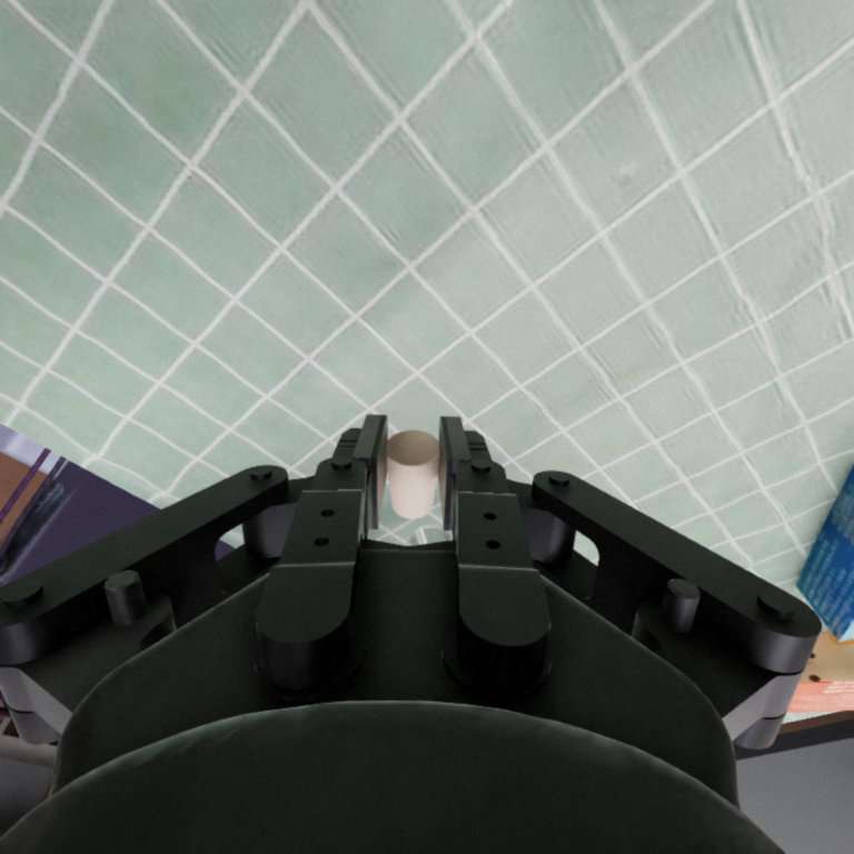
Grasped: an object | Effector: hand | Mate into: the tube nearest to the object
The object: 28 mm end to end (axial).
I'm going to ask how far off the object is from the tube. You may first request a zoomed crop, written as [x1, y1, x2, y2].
[310, 410, 480, 580]
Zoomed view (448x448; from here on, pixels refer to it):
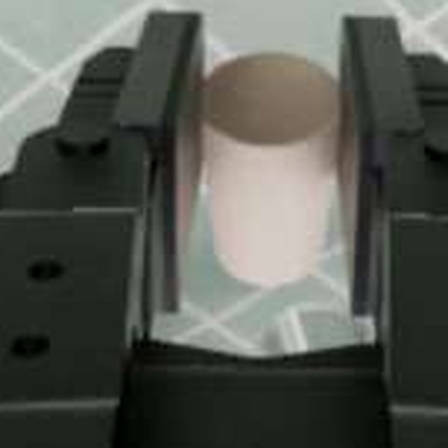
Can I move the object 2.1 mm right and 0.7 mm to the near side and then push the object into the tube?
No. Swing the object's back end 12 degrees left, pivoting on its leading end. Then make that move, and guide it straight in.
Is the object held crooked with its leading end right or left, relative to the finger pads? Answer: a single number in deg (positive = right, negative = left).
0
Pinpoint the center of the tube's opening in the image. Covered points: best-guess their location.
(313, 352)
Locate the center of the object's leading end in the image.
(268, 246)
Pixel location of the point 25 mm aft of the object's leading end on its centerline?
(270, 112)
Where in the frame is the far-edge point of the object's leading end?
(257, 207)
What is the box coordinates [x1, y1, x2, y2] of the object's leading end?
[213, 207, 323, 288]
